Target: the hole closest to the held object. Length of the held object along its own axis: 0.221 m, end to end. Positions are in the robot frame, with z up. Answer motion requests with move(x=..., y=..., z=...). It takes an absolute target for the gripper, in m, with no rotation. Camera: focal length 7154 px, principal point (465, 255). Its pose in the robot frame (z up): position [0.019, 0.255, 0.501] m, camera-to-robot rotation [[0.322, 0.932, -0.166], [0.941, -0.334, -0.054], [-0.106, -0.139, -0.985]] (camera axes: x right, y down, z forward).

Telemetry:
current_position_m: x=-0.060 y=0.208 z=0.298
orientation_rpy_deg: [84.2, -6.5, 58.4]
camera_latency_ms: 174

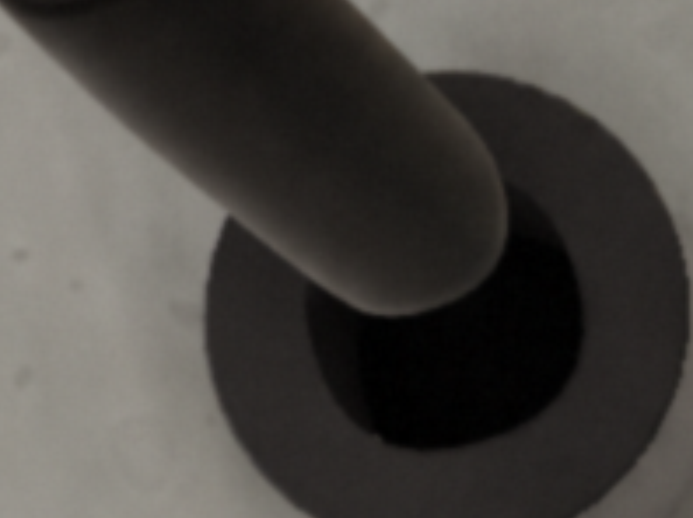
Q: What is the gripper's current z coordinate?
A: 0.298 m
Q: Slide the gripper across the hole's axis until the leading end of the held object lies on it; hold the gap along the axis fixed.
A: move(x=-0.057, y=0.207, z=0.298)
